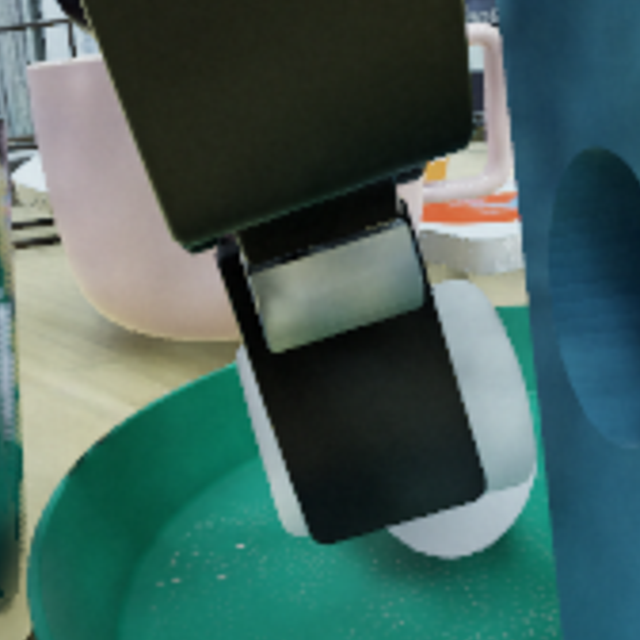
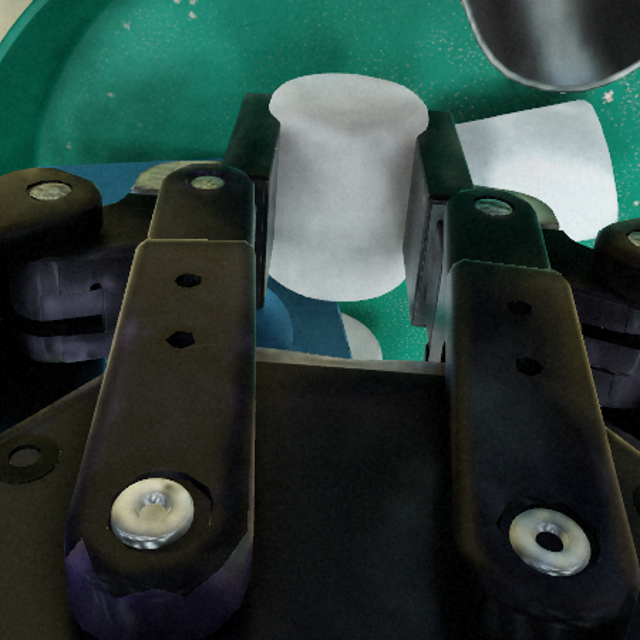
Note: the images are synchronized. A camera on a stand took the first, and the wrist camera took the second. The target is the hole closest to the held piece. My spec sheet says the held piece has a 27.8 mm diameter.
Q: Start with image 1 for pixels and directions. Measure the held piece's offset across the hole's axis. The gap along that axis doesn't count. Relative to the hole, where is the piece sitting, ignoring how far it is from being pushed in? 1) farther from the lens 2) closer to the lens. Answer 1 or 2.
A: 1
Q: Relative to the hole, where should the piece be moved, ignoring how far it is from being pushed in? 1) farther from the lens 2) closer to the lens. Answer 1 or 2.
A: 2
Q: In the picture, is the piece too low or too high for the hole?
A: It's too low in the picture.
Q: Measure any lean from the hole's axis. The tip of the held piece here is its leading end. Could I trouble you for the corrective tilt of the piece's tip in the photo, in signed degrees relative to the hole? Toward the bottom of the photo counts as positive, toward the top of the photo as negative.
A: +9°
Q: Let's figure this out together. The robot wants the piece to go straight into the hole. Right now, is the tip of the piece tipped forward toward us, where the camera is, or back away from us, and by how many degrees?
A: Forward toward us, 3 degrees.
